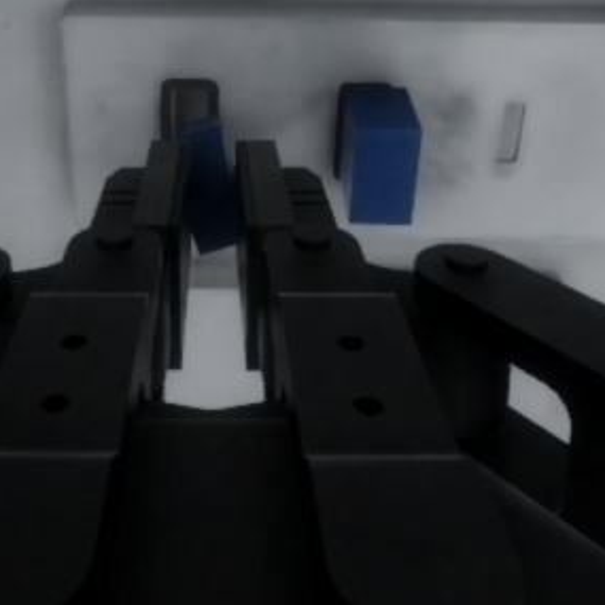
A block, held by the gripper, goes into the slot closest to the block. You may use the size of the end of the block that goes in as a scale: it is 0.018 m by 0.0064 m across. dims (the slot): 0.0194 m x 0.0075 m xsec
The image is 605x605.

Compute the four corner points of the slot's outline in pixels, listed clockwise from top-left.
(170, 88), (208, 88), (207, 171), (171, 170)
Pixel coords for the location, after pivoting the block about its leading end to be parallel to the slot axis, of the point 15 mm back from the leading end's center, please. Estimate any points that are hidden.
(212, 206)
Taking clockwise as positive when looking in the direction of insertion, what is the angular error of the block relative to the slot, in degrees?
-19°
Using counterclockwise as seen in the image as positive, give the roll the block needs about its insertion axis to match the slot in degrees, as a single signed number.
-19
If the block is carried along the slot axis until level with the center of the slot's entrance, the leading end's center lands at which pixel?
(214, 139)
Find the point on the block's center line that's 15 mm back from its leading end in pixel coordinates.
(213, 193)
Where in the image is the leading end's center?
(213, 160)
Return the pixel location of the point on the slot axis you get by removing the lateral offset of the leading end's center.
(187, 150)
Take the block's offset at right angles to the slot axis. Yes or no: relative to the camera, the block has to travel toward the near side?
Yes
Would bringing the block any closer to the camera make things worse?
No
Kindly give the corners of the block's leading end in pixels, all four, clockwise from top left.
(183, 123), (214, 114), (243, 195), (212, 205)
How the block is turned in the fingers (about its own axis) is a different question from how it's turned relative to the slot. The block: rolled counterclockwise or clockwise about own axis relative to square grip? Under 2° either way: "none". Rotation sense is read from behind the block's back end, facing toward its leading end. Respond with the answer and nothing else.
counterclockwise
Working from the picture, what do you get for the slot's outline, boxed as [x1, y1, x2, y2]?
[170, 88, 208, 171]
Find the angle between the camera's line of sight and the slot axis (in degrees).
31
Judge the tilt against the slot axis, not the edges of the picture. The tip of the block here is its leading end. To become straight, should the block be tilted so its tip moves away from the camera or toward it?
It should be tilted so its tip moves toward the camera.
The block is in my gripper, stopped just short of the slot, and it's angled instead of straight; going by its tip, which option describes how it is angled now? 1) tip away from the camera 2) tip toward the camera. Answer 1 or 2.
1
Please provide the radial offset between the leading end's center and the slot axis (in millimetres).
5
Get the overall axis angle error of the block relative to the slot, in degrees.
10
